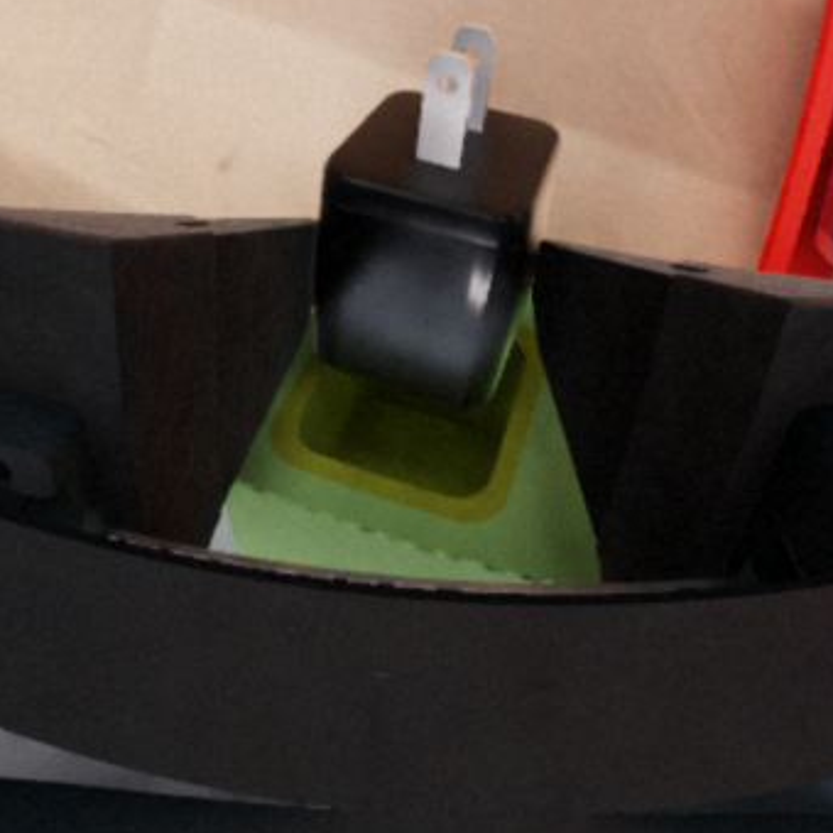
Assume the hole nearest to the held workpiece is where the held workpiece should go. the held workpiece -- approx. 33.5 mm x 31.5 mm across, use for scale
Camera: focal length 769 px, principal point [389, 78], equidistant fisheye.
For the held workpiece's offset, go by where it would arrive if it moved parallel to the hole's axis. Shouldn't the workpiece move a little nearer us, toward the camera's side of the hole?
Yes

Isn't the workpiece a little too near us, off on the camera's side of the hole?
No

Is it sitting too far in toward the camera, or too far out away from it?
Too far out away from it

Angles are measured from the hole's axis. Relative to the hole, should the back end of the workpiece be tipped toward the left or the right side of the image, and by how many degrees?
Toward the left side, 2 degrees

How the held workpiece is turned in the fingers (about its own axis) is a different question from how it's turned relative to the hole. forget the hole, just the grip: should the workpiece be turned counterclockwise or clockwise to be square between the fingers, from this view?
counterclockwise

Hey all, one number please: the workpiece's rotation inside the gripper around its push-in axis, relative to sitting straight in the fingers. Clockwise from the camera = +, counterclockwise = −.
16°

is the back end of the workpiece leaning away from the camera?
yes
